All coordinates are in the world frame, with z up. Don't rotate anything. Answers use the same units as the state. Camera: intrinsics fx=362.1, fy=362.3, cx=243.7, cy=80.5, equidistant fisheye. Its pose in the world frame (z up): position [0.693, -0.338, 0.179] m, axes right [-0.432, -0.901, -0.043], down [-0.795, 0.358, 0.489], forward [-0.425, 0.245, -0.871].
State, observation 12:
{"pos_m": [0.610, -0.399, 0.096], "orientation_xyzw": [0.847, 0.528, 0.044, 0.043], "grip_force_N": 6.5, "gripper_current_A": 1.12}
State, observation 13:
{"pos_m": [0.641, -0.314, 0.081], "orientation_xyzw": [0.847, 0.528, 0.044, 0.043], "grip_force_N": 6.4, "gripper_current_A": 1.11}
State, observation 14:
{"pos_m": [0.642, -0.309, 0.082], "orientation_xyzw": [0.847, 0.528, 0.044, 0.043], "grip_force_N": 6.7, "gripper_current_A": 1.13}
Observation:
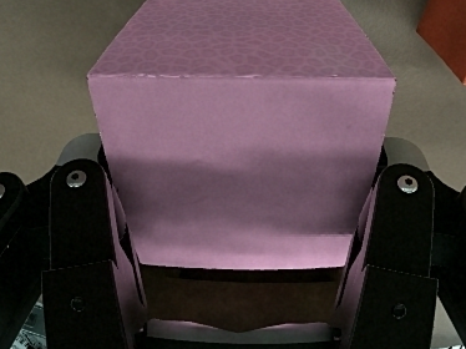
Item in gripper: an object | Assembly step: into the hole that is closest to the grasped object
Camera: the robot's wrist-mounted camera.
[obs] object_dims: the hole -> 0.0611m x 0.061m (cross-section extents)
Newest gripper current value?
1.13 A
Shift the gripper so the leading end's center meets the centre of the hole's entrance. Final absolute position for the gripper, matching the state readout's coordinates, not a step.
[0.624, -0.306, 0.076]
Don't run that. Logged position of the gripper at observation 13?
[0.641, -0.314, 0.081]
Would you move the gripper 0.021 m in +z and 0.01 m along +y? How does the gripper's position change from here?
[0.000, 0.010, 0.021]
